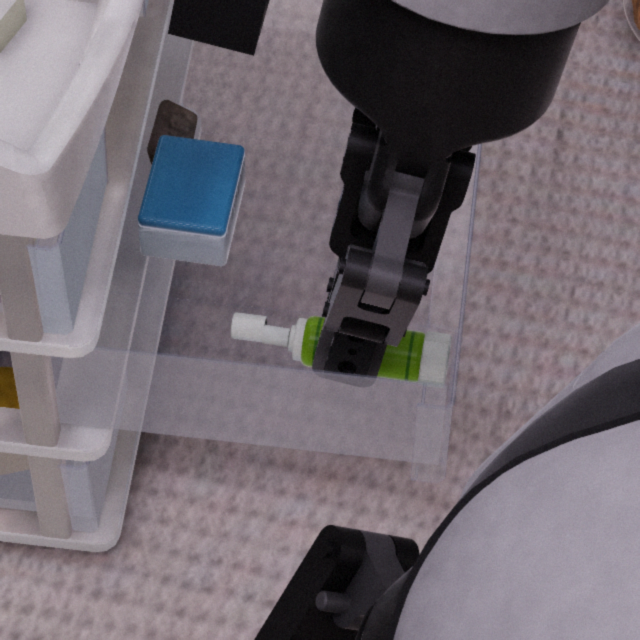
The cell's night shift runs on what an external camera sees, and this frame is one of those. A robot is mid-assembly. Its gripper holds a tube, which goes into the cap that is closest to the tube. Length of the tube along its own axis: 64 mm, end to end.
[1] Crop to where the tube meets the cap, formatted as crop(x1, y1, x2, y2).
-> crop(240, 280, 340, 380)
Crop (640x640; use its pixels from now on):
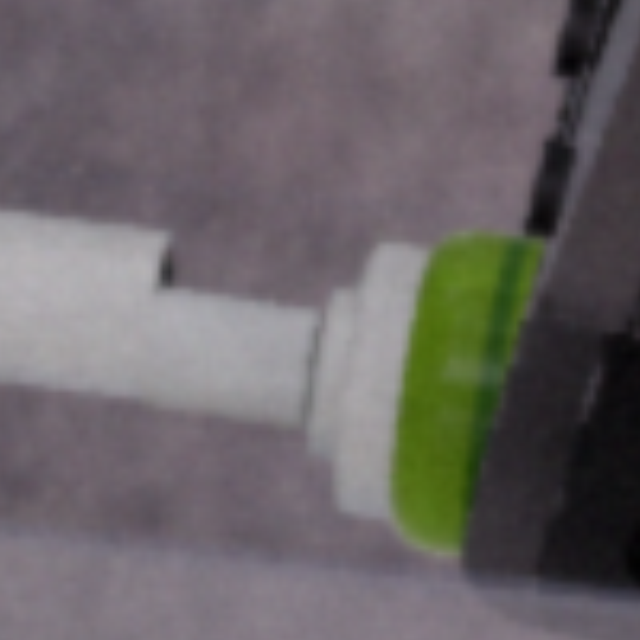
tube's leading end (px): (152, 345)
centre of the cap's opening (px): (159, 315)
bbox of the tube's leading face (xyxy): [141, 286, 163, 404]
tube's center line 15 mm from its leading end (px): (427, 386)

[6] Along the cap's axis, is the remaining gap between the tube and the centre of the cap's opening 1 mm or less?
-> yes
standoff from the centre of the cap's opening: 0.2 mm
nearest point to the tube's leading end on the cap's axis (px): (163, 315)
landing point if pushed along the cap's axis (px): (148, 345)

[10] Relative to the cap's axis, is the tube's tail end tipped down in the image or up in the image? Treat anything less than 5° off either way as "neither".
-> neither

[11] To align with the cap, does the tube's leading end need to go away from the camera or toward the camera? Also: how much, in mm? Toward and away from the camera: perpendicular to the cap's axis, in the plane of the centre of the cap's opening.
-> Can't tell exactly from this view: somewhere between 2.0 mm away and 18.0 mm away. I'd look again from closer, or from another side.

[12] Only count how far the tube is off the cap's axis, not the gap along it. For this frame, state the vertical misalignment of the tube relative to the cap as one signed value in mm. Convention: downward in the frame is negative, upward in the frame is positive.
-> -1.6 mm

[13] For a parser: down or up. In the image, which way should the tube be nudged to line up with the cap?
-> up
